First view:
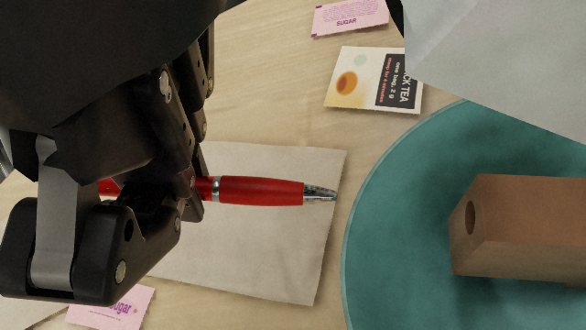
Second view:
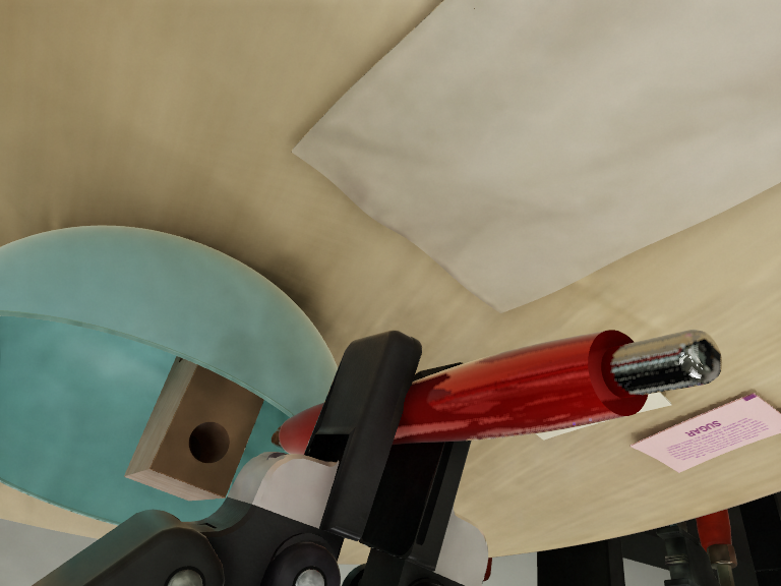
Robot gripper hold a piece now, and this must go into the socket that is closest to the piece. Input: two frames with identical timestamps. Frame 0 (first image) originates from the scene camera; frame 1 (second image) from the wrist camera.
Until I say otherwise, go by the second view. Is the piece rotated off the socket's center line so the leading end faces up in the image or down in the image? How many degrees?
up, 1 degree
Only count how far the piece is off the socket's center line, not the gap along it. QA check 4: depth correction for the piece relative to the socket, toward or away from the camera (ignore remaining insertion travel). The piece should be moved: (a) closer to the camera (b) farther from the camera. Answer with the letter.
a
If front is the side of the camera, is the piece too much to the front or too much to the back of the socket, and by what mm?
Too much to the back, 3.0 mm.
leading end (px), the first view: (337, 196)
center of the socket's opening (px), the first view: (469, 217)
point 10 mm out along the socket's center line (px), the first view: (445, 216)
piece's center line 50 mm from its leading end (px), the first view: (226, 189)
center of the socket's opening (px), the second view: (209, 442)
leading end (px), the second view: (277, 439)
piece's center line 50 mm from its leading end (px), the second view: (353, 424)
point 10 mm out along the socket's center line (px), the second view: (217, 439)
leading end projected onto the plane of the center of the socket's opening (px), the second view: (221, 454)
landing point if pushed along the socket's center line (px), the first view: (470, 203)
